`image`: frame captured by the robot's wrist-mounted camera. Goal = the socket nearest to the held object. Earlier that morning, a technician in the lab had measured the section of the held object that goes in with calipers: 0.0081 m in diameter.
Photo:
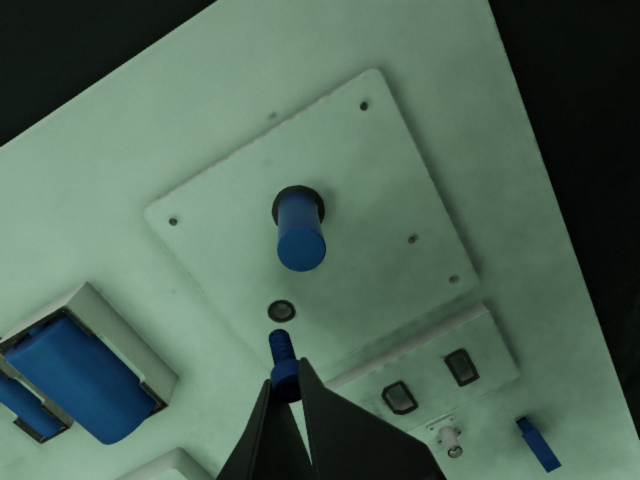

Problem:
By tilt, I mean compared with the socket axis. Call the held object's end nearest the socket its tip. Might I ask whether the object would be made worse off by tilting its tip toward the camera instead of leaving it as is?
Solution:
Yes
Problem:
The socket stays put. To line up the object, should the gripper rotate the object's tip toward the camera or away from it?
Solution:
Rotate the tip 2° away from the camera.
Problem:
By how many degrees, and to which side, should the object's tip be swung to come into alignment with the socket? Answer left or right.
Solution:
10 degrees, right
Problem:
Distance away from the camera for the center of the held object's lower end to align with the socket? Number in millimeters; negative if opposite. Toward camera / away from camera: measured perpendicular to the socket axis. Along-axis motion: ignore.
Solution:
7.0
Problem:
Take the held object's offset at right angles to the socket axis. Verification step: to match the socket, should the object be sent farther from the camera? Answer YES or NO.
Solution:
YES
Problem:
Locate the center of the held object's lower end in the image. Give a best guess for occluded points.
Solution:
[278, 337]
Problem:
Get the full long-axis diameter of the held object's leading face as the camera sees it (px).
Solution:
21 px
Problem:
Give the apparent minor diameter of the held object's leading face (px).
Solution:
17 px
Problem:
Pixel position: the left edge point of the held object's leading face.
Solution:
[268, 338]
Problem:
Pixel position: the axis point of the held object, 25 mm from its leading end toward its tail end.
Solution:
[290, 382]
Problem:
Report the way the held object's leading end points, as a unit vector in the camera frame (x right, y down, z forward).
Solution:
[-0.25, -0.41, 0.88]
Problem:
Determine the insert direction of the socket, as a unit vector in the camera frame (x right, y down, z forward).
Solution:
[-0.09, -0.39, 0.92]
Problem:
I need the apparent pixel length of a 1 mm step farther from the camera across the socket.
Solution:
1.8
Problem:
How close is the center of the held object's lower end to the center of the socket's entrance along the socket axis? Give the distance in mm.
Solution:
29.2 mm
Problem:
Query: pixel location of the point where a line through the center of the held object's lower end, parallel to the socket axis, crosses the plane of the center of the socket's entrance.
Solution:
[279, 298]
